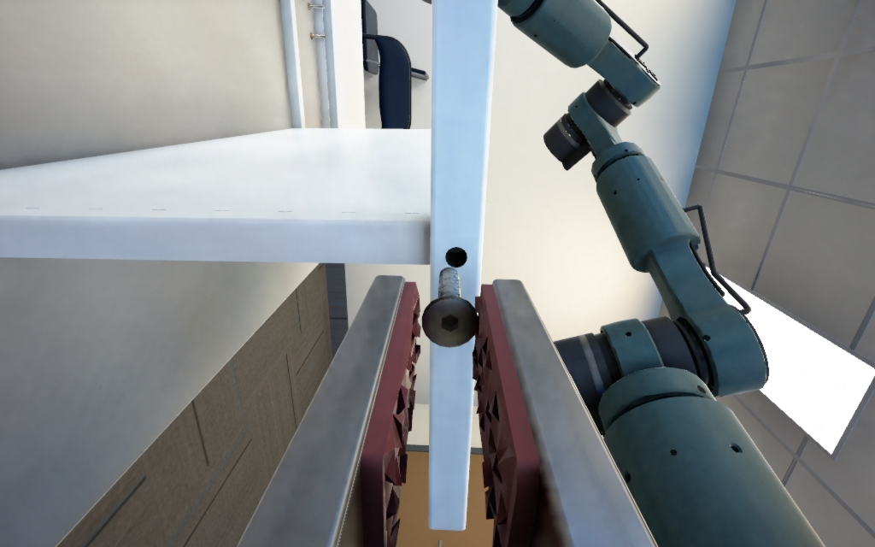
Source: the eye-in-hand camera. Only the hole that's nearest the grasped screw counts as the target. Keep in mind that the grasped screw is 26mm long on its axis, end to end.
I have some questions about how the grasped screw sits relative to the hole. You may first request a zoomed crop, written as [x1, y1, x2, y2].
[350, 180, 550, 380]
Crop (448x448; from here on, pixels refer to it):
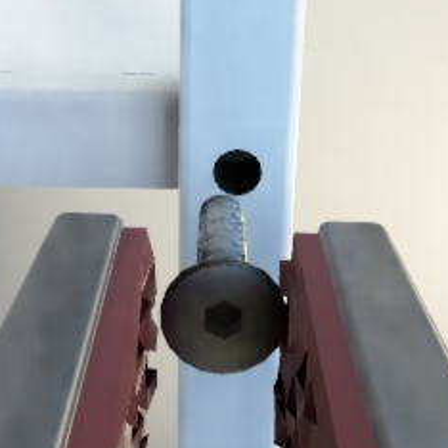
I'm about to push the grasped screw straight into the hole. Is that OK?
Not yet. Tilt the grasped screw's rear end 4° away from the camera, pivoting on its leading end. Move the grasped screw 1.9 mm right and 2.9 mm away from the camera. Then slide it straight in.
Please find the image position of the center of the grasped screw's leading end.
(221, 213)
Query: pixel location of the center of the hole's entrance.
(237, 172)
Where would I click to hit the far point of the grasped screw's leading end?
(221, 234)
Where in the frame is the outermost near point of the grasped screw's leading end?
(221, 192)
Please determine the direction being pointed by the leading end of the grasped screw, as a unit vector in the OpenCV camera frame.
[0.02, -0.33, 0.94]
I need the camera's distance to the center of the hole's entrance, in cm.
11.5 cm
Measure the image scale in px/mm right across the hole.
7.7
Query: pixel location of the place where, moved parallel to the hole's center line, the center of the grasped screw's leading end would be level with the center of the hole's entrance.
(222, 152)
